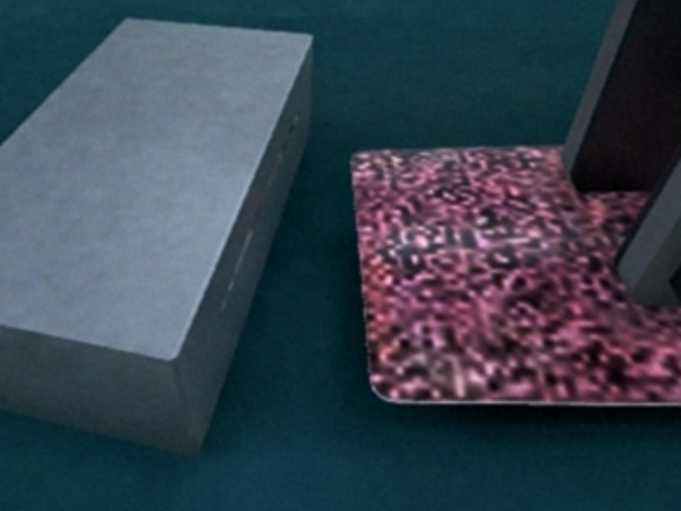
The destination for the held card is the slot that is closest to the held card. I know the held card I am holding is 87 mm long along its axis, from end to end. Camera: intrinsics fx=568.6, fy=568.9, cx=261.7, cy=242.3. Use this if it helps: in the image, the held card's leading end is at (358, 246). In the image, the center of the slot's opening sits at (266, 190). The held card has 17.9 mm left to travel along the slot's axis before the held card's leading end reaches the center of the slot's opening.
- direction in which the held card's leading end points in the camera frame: [-1.00, 0.01, 0.09]
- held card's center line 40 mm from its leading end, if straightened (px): (615, 287)
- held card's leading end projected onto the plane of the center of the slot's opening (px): (256, 230)
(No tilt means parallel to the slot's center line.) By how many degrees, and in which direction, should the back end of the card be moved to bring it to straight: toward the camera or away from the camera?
6°, toward the camera
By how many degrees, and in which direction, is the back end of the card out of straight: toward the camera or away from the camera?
6°, away from the camera
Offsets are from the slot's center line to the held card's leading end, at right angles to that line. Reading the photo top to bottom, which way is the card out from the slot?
Toward the bottom
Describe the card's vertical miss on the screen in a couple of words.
Too far down
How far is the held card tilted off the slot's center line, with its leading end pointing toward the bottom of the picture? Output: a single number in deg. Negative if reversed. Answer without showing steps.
+10
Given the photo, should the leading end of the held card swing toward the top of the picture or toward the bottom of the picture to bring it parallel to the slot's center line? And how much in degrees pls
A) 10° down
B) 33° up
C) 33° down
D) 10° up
D
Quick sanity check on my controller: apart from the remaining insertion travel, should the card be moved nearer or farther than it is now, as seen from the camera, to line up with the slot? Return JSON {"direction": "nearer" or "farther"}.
{"direction": "farther"}
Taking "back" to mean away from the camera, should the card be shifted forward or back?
back
